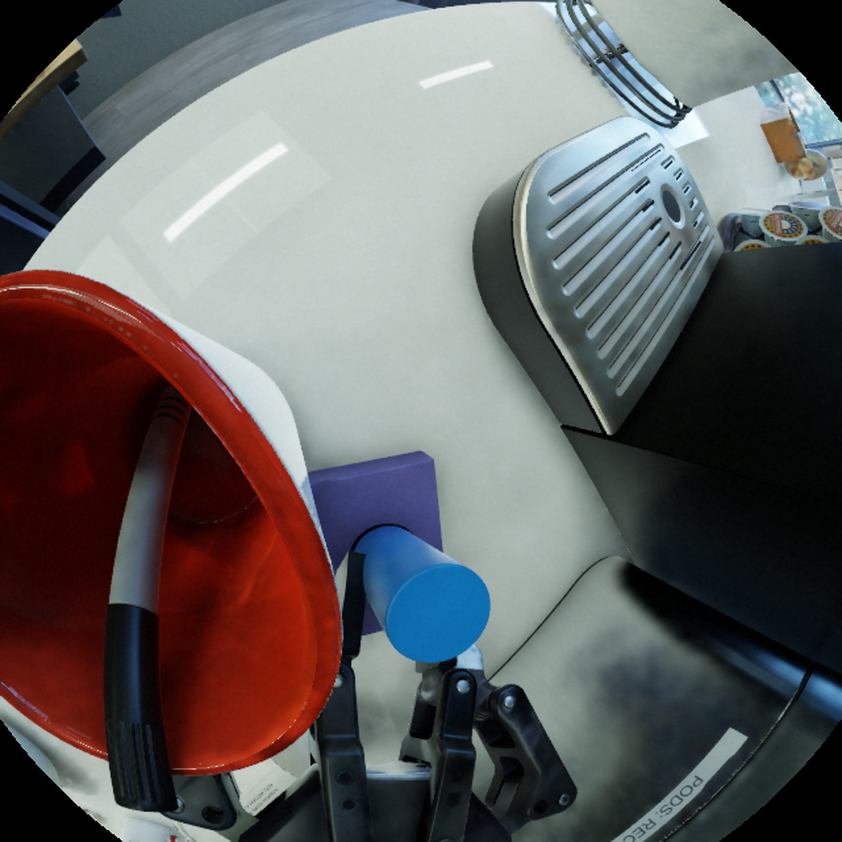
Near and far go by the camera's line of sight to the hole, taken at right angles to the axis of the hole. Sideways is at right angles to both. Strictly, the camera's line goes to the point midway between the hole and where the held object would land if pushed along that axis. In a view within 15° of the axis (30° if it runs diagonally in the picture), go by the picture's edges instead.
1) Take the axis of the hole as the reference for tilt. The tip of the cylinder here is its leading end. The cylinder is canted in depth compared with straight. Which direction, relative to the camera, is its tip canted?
Away from the camera
